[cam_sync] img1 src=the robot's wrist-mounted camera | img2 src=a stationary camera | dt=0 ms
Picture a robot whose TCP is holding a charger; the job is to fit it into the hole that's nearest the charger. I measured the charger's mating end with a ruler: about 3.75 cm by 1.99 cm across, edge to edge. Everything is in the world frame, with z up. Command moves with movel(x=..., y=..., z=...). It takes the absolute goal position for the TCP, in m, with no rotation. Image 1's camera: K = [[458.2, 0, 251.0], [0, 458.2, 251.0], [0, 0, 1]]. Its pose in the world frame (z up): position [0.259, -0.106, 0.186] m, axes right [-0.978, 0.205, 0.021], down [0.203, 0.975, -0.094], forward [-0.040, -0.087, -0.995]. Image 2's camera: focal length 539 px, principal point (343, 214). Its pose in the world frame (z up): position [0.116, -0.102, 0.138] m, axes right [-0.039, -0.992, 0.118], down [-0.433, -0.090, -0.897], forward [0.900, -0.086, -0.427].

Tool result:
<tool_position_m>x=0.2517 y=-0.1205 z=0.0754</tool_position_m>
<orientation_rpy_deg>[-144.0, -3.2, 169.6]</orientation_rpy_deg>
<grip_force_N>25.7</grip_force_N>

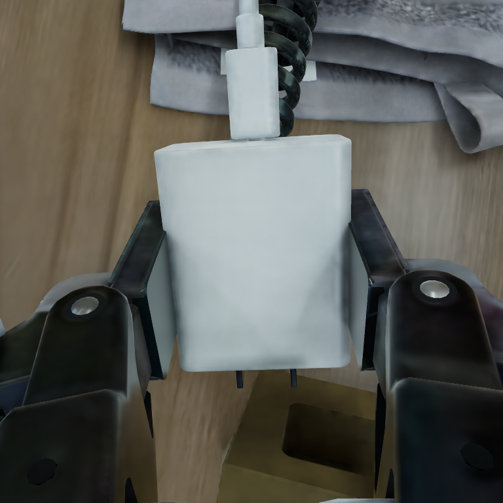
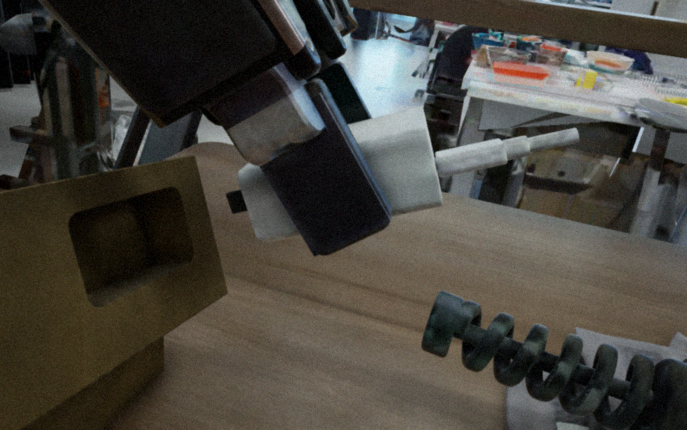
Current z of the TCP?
0.0754 m
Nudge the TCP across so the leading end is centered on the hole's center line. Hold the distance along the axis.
movel(x=0.2271, y=-0.1118, z=0.0754)
